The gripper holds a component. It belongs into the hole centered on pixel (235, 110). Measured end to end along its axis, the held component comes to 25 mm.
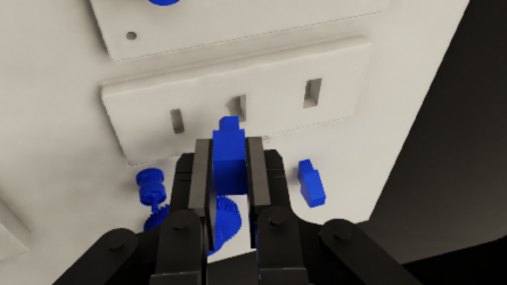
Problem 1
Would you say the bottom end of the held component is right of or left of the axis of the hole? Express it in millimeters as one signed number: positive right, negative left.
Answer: -5.1
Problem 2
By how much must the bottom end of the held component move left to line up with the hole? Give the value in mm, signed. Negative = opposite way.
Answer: -5.1
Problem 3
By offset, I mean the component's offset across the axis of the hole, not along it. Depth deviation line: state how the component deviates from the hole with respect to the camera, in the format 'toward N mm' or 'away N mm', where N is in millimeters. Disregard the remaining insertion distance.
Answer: toward 9.1 mm
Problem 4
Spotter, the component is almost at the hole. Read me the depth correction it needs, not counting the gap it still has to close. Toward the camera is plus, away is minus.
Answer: -9.1 mm
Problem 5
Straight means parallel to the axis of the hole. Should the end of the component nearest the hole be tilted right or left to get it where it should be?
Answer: left
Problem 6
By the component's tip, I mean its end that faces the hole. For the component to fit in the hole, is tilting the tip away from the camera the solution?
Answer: No
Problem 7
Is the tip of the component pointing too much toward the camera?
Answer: No
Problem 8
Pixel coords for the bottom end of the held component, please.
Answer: (229, 130)
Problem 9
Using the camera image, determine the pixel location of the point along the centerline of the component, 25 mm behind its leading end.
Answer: (230, 177)
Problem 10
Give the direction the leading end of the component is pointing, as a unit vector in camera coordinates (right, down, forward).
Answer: [-0.04, -0.70, 0.71]
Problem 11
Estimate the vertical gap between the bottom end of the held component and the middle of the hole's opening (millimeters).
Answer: 17.0 mm
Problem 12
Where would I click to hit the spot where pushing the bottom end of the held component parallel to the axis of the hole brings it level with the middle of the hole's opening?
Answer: (220, 101)
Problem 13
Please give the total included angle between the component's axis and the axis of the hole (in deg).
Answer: 15°
